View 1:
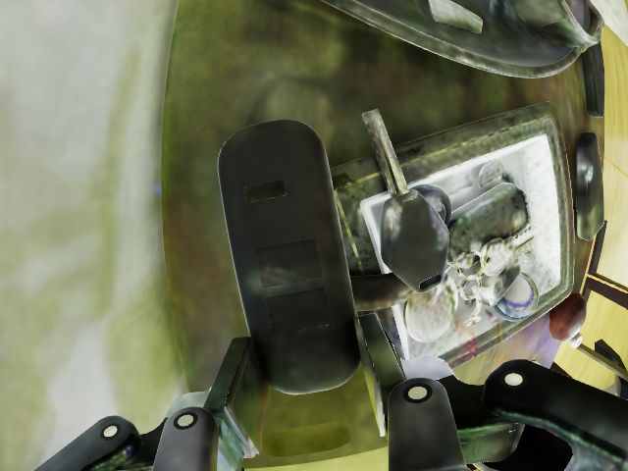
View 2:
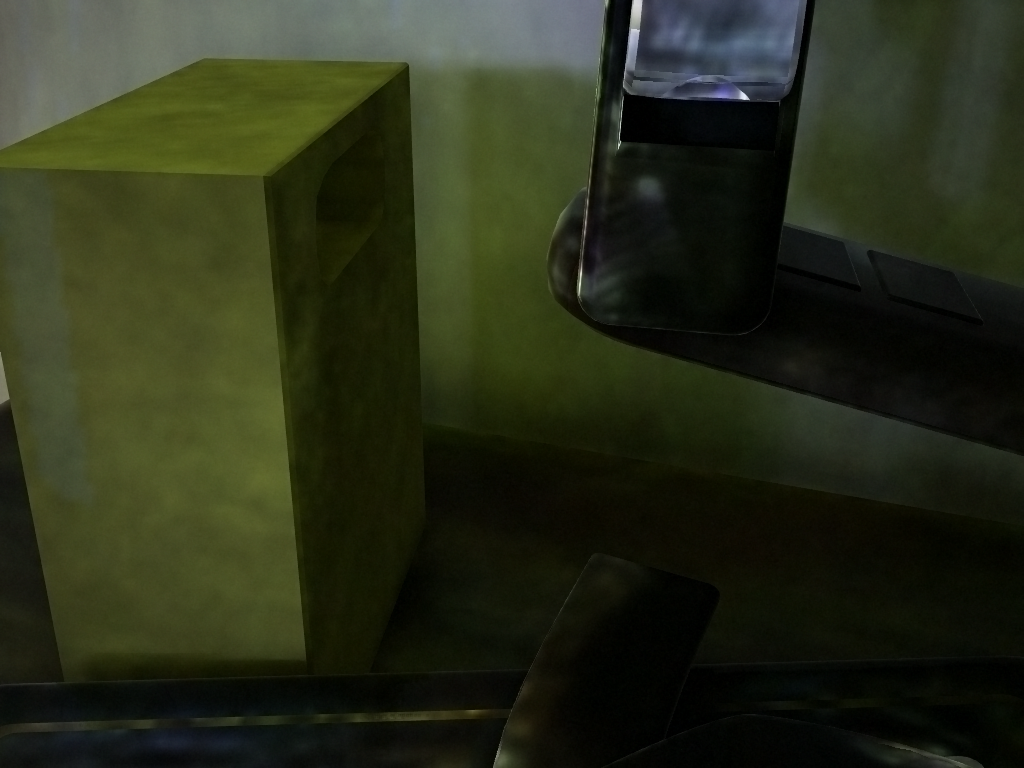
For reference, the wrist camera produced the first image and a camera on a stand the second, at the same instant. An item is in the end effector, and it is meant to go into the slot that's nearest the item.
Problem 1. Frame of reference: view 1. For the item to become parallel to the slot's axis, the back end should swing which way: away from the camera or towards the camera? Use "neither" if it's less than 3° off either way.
Towards

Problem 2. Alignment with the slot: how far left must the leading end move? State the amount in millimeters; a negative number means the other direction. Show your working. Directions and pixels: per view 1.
Leading end at [316, 388], slot at [305, 439]
Gap along the axis ≈ 29.1 mm
Pushed straight in, it lands at [328, 434]
Its miss has a component of 23.3 px right
Scale that way ≈ 2.41 px/mm
Offset = 23.3 / 2.41 = 9.7 mm
So: 9.7
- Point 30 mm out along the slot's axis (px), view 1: [289, 393]
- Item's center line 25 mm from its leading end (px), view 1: [302, 325]
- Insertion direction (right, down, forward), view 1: [0.18, 0.95, 0.25]
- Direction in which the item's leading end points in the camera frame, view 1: [0.19, 0.98, 0.01]
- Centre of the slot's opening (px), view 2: [353, 200]
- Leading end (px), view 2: [553, 234]
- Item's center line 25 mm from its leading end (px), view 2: [738, 286]
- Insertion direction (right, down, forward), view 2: [-0.99, -0.05, 0.12]
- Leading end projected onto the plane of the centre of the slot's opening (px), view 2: [336, 226]
